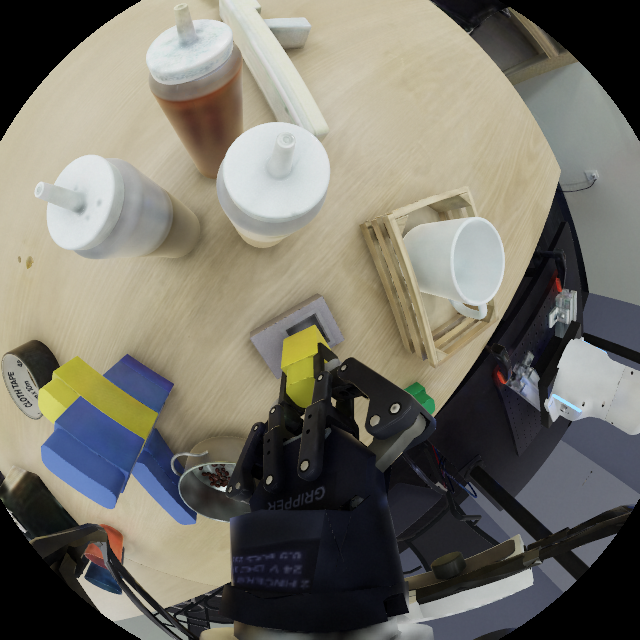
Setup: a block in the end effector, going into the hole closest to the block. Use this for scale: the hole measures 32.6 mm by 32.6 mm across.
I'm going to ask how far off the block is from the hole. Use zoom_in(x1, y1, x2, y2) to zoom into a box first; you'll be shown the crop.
zoom_in(230, 260, 380, 410)
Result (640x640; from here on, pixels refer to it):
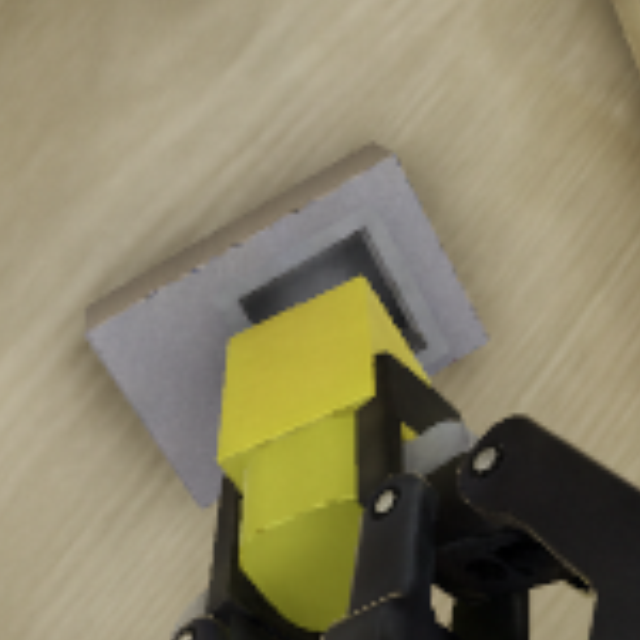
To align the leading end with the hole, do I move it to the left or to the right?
right
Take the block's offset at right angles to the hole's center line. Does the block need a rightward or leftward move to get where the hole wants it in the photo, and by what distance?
Rightward, 4.8 mm
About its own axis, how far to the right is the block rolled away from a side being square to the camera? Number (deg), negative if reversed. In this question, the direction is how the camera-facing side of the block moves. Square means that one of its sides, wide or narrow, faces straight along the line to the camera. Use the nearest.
-27
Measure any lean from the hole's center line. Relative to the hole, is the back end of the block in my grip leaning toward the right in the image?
No
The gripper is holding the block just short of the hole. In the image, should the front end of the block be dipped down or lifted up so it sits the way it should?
down
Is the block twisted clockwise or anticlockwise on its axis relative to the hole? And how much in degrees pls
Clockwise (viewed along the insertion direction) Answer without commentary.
anticlockwise, 2°
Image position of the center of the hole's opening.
[334, 324]
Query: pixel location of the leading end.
[331, 363]
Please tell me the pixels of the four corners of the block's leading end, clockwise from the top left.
[226, 339], [363, 274], [432, 385], [302, 442]
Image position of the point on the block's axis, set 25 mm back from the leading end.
[334, 441]
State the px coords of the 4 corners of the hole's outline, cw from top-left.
[234, 301], [365, 225], [429, 346], [305, 419]
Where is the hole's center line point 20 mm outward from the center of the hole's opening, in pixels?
[355, 353]
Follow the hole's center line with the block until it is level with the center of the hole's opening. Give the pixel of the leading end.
[313, 335]
